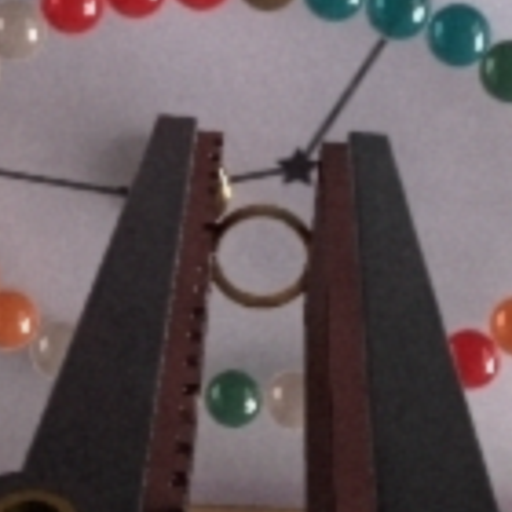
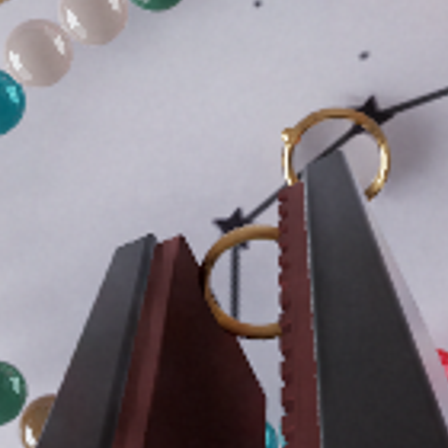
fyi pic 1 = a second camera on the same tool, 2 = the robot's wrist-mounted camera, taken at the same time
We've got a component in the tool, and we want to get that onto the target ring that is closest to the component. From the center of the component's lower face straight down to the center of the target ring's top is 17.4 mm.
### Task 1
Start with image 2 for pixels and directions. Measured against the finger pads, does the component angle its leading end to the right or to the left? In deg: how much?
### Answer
Hard to tell from this view: somewhere between 14° left and 19° right. A closer look or another angle would help.
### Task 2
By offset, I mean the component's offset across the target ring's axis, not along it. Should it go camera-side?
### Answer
Yes.
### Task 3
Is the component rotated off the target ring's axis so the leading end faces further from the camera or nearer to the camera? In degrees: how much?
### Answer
3° nearer
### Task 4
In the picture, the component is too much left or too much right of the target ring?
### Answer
Too much left
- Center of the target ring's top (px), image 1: (181, 195)
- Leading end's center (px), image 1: (258, 253)
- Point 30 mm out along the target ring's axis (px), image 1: (160, 320)
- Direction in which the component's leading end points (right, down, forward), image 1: [0.05, -0.30, 0.95]
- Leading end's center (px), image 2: (261, 275)
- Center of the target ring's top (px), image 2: (333, 161)
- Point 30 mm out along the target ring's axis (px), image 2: (348, 265)
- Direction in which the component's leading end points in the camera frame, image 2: [-0.04, -0.30, 0.95]
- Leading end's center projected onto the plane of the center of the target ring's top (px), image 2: (262, 214)
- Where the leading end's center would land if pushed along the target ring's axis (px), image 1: (262, 186)
